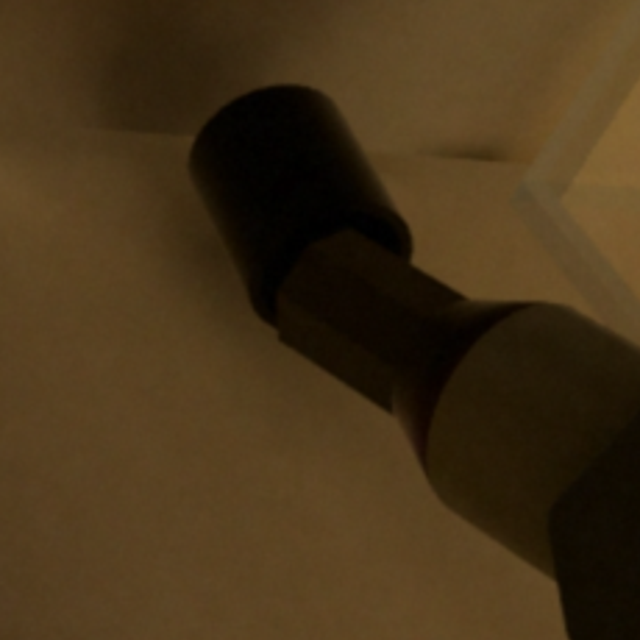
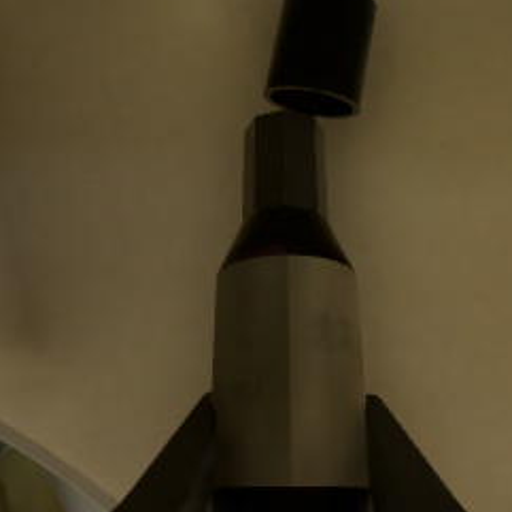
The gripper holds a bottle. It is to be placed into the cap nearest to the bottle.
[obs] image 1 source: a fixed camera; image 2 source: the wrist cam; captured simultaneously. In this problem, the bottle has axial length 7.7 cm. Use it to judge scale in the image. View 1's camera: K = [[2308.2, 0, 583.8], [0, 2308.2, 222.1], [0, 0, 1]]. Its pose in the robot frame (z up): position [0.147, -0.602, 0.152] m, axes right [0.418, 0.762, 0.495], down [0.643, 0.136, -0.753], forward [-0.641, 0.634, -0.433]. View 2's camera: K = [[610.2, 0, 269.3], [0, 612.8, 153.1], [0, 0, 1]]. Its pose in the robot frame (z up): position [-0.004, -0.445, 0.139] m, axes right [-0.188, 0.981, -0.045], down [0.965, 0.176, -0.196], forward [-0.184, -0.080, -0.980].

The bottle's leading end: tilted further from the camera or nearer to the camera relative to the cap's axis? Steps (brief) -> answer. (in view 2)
If it were straight, the bottle would be seen about 77° from end-on
It's seen about 58° from end-on
Its rear end leans 77 - 58 = 19° nearer to the camera, so its leading end points further from the camera
=> Further
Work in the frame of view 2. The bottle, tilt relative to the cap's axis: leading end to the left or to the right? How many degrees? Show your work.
Leading end at [283, 131]
50 mm back along its center line: [287, 385]
If it were straight, that would be at [236, 380]
The difference has a component of 49.5 px to the right
At about 5.57 px/mm, that's 49.5 / 5.57 = 8.9 mm
Its rear end leans asin(8.9 / 50) = 10° that way, so its leading end points to the left
=> Left, 10°
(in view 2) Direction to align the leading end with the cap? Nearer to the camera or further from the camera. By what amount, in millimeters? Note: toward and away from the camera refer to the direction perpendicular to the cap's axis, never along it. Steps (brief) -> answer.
View 2: leading end at [283, 131], cap at [311, 103]
View 1: leading end at [329, 293], cap at [331, 269]
Let g be the gap along the axis, d the offset away from view 2's camera, and s the offset to the right in view 2
s ≈ -4.6 mm
In view 2 it looks 6.7 mm out along the axis: 0.96 g + 0.28 d + 0.01 s = 6.7
In view 1 it looks -1.6 mm across the axis (right is positive): -0.77 d + 0.63 s = -1.6
Solving: g = 7.5 mm, d = -1.7 mm
=> Further, 1.7 mm
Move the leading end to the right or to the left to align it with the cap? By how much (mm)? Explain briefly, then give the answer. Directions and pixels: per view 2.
Leading end at [283, 131], cap at [311, 103]
Gap along the axis ≈ 7.5 mm
Pushed straight in, it lands at [290, 97]
Its miss has a component of 21.5 px to the left
Scale that way ≈ 4.72 px/mm
Offset = 21.5 / 4.72 = 4.6 mm
=> Right, 4.6 mm
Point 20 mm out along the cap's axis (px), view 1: [393, 382]
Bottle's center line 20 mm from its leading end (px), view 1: [443, 365]
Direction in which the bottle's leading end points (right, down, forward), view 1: [-0.70, -0.38, 0.61]
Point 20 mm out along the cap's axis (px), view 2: [294, 195]
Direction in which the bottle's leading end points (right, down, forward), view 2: [0.00, -0.86, 0.51]
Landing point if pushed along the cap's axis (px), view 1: [307, 252]
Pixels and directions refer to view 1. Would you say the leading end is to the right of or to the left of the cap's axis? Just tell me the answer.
Left
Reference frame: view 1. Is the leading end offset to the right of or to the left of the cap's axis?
Left
